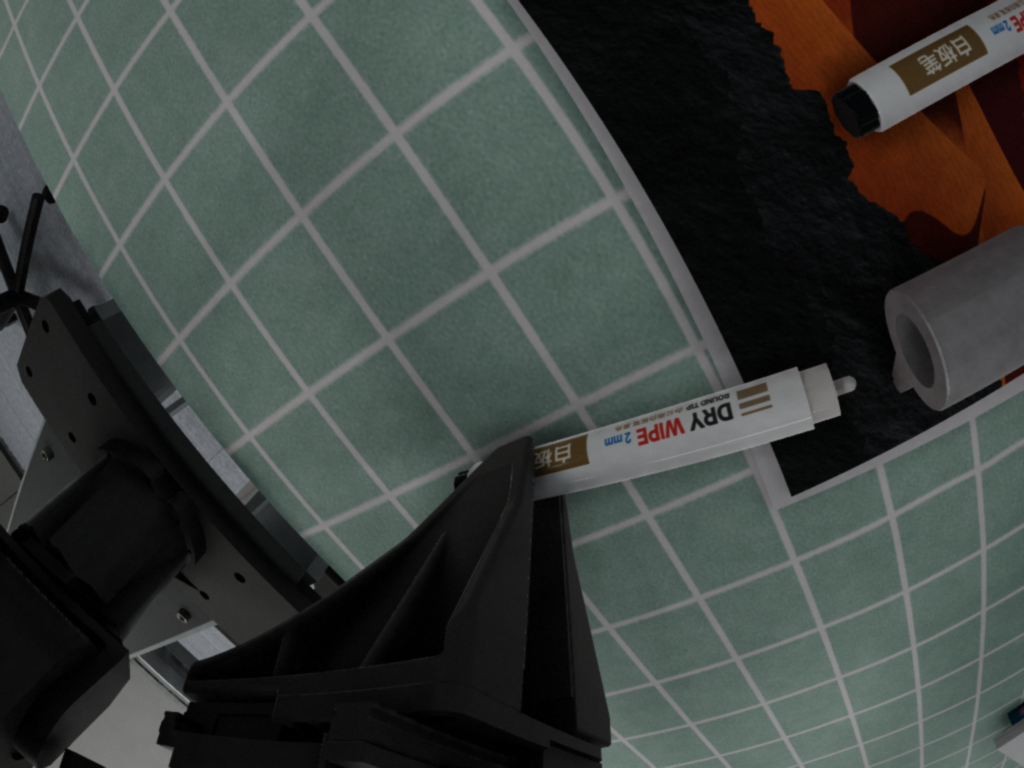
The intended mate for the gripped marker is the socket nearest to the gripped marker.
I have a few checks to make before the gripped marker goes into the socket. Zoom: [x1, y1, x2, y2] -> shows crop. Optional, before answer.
[614, 210, 1024, 620]
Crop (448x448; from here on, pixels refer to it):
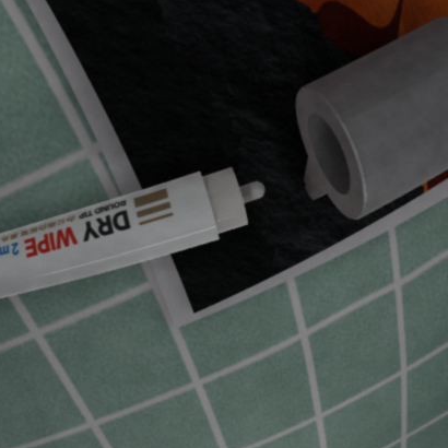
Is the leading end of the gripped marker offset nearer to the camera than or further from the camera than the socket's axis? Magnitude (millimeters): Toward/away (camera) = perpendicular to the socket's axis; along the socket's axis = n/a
0 mm
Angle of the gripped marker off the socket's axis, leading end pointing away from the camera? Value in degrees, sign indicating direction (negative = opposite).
-6
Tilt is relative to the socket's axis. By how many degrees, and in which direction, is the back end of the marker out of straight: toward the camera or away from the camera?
6°, away from the camera
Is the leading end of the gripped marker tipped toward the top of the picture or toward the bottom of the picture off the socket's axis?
down
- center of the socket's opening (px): [328, 154]
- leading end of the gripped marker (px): [264, 187]
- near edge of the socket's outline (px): [341, 147]
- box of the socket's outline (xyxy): [307, 113, 350, 194]
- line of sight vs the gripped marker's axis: 83°
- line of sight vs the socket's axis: 71°
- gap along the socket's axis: 17 mm
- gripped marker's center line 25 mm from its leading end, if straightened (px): [165, 232]
